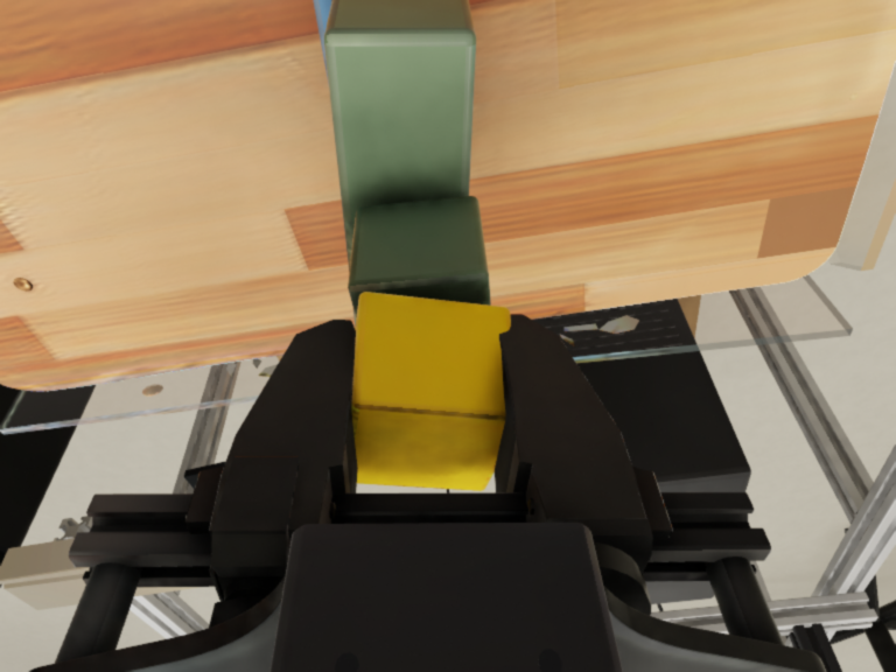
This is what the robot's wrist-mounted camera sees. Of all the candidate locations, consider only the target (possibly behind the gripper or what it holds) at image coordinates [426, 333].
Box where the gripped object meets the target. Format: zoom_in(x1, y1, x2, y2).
zoom_in(240, 140, 560, 460)
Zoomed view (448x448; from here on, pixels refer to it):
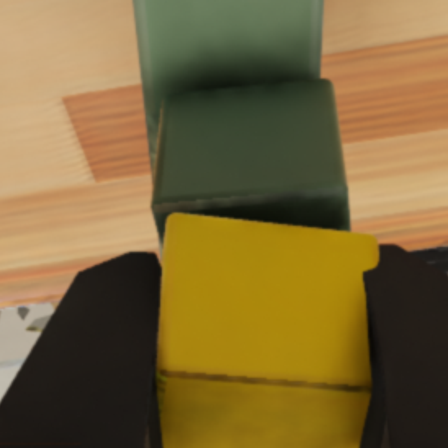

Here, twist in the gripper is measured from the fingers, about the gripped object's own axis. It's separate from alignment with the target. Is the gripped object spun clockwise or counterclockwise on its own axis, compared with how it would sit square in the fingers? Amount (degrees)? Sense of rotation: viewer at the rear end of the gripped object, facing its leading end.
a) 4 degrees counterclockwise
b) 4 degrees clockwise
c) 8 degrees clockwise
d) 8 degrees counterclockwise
c

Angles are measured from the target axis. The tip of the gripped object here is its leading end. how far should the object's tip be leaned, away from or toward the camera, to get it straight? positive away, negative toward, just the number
+6°

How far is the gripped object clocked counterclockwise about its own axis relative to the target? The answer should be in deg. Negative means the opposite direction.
-17

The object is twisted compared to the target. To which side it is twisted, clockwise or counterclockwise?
Clockwise

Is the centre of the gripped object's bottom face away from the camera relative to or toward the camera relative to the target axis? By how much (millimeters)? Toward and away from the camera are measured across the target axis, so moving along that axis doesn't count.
0 mm

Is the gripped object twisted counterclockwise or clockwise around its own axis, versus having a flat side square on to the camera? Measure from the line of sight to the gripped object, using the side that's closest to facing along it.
Clockwise
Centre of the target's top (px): (260, 271)
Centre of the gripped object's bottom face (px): (258, 285)
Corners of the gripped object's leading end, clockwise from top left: (167, 208), (380, 231), (333, 347), (151, 332)
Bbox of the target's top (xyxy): [147, 186, 358, 343]
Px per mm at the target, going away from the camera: 4.7
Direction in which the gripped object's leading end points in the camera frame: [-0.03, -0.78, 0.63]
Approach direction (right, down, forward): [-0.03, -0.70, 0.71]
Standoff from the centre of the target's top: 3 mm
